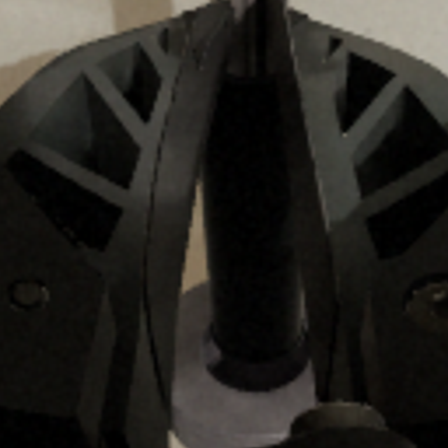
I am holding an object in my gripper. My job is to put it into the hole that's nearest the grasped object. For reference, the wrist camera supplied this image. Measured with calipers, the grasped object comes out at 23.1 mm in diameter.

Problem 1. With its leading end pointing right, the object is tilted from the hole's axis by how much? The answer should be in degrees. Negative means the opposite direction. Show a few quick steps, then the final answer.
Leading end at (257,329)
50 mm back along its center line: (253,184)
If it were straight, that would be at (251,199)
The difference has a component of 3.1 px right
At about 4.94 px/mm, that's 3.1 / 4.94 = 0.6 mm
Its back end leans asin(0.6 / 50) = 1° that way, so its leading end points left
Answer: -1
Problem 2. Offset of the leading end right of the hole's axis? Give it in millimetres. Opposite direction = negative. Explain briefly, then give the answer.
Leading end at (257,329), hole at (255,347)
Gap along the axis ≈ 8.0 mm
Pushed straight in, it lands at (258,345)
Its miss has a component of 2.8 px right
Scale that way ≈ 3.96 px/mm
Offset = 2.8 / 3.96 = 0.7 mm
Answer: +0.7
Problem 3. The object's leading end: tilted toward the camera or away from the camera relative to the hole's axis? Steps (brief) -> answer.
Leading end at (257,329)
50 mm back along its center line: (253,184)
If it were straight, that would be at (251,199)
The difference has a component of 15.8 px away from the camera
At about 3.37 px/mm, that's 15.8 / 3.37 = 4.7 mm
Its back end leans asin(4.7 / 50) = 5° that way, so its leading end points toward the camera
Answer: Toward
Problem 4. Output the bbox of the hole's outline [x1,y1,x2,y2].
[200, 306, 311, 392]
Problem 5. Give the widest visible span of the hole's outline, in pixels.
111 px
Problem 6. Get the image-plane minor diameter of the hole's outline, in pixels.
86 px
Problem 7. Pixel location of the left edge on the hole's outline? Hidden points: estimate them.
(199,348)
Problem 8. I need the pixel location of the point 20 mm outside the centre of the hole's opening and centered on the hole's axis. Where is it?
(253,306)
